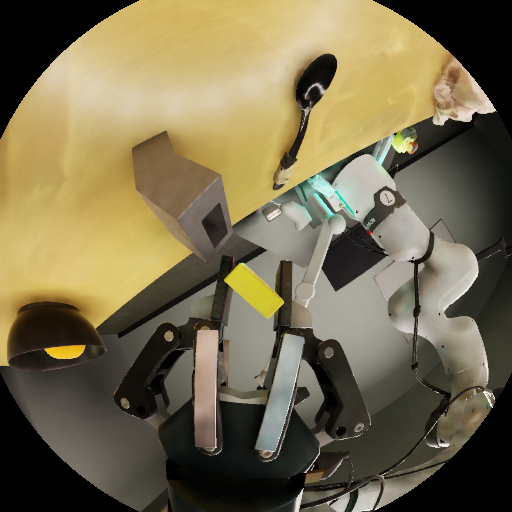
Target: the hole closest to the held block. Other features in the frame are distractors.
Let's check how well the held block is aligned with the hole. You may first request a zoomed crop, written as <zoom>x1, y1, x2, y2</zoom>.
<zoom>100, 200, 280, 380</zoom>
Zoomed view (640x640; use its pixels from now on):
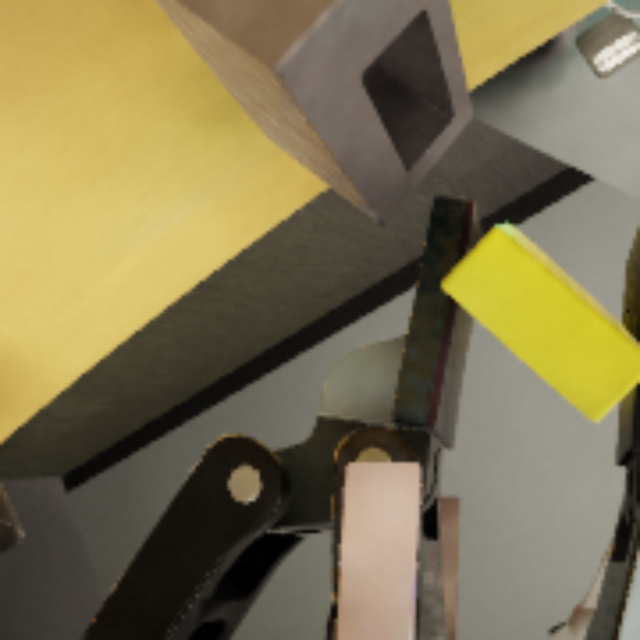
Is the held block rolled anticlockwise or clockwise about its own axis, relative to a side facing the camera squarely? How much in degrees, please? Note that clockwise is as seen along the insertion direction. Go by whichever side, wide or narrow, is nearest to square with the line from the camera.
5° anticlockwise
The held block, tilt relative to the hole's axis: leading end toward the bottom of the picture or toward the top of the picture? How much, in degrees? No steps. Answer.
9° up
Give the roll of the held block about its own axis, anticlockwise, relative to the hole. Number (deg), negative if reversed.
14
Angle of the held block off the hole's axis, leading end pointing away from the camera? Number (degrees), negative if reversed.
-8
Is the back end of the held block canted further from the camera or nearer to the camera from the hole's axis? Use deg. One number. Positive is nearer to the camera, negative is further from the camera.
-8
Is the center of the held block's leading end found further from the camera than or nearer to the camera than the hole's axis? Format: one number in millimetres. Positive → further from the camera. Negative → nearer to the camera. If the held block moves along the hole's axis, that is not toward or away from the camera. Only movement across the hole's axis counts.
3.9
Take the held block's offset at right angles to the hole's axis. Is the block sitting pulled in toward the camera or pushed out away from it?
Pushed out away from the camera, 3.9 mm.
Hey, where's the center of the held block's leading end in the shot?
(478, 247)
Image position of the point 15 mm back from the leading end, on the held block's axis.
(550, 314)
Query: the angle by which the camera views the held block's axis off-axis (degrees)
85
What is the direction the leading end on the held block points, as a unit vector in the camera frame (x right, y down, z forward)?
[-0.73, -0.68, 0.05]
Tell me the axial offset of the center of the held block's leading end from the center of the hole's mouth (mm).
21.1
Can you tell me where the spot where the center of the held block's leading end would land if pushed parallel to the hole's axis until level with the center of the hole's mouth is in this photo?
(376, 174)
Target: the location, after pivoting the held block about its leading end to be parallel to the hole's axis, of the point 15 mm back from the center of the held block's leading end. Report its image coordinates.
(558, 303)
